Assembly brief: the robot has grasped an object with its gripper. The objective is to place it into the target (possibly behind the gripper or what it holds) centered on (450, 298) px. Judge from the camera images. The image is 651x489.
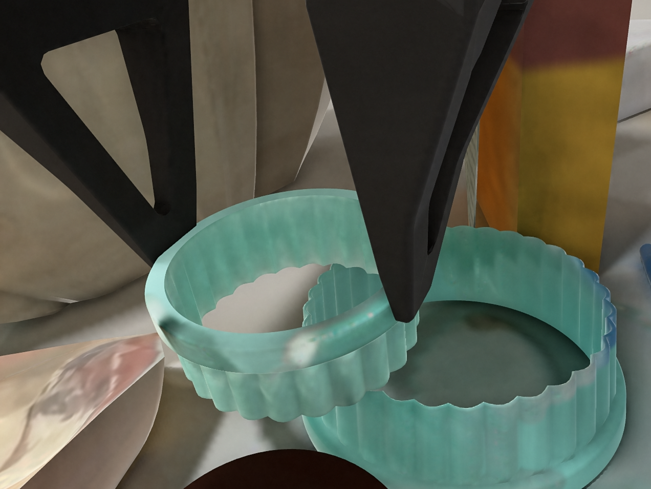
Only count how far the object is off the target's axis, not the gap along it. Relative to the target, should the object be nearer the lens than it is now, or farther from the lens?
Farther
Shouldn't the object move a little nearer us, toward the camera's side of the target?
No
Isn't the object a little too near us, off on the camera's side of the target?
Yes
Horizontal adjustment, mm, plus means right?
40.8 mm
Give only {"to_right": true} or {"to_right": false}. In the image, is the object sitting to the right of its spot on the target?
{"to_right": false}
